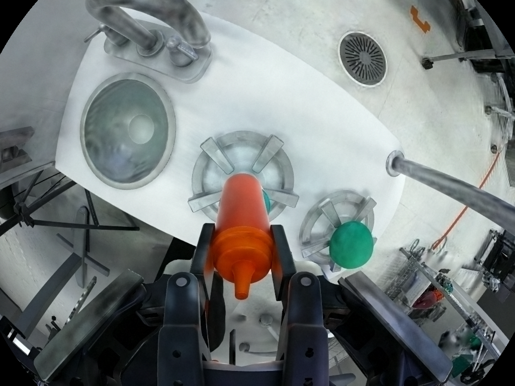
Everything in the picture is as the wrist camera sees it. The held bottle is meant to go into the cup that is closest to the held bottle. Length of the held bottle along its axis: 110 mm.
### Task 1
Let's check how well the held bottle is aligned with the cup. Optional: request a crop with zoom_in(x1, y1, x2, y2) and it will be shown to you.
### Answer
zoom_in(170, 100, 360, 290)
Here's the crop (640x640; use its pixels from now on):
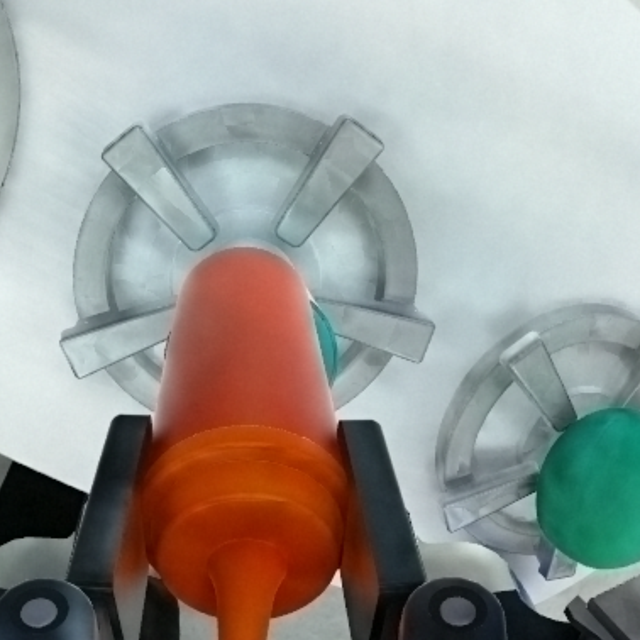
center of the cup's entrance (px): (251, 363)
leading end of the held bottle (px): (243, 309)
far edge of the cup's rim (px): (256, 435)
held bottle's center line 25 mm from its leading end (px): (246, 347)
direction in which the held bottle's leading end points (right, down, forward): [-0.10, -0.35, 0.93]
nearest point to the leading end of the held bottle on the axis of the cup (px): (251, 366)
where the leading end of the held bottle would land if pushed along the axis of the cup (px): (242, 306)

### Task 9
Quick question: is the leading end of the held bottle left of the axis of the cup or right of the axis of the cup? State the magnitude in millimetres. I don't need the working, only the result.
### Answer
1 mm left

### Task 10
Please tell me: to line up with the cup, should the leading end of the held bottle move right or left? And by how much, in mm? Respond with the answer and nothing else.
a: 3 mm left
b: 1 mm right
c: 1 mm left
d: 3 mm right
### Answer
b

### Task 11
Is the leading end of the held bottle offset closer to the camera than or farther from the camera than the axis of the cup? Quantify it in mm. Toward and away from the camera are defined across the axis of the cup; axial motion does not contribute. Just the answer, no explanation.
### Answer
17 mm closer

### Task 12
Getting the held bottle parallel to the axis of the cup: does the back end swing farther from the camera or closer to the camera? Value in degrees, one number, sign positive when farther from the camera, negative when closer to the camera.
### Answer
-1

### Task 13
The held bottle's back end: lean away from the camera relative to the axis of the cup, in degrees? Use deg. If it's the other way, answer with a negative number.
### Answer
1

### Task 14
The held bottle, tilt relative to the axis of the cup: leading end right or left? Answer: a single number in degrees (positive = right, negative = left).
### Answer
-1
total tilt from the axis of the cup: 1°
